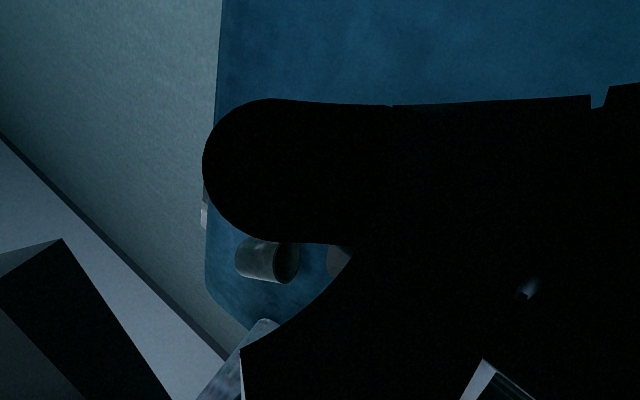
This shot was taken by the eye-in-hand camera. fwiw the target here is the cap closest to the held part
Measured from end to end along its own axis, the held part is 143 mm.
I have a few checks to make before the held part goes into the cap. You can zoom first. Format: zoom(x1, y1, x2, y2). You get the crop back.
zoom(230, 190, 360, 320)
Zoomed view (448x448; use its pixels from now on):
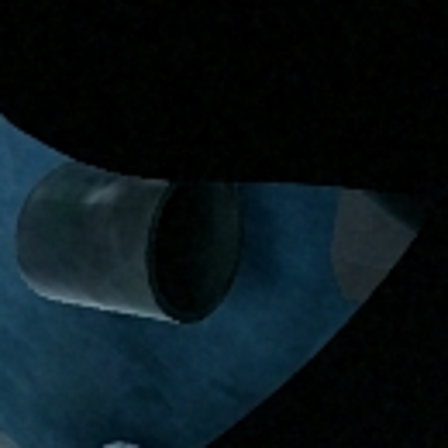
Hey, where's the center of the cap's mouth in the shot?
(200, 241)
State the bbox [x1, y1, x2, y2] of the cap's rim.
[153, 173, 238, 312]
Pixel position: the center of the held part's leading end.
(364, 226)
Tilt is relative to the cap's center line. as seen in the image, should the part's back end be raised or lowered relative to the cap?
it should be raised.
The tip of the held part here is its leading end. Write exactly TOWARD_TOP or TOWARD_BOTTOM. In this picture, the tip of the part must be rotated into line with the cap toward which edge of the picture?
TOWARD_BOTTOM
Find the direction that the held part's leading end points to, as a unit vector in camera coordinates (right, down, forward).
[-0.86, -0.06, 0.51]
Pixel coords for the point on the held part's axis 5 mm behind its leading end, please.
(394, 232)
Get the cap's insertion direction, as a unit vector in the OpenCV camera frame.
[-0.87, 0.07, 0.49]
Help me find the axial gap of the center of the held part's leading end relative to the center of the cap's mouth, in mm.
32.0 mm
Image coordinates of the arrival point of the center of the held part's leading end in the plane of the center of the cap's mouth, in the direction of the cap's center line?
(204, 213)
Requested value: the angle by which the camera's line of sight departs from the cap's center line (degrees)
52 degrees
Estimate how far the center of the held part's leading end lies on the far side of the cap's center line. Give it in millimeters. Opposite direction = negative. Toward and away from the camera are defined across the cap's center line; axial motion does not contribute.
+0.2
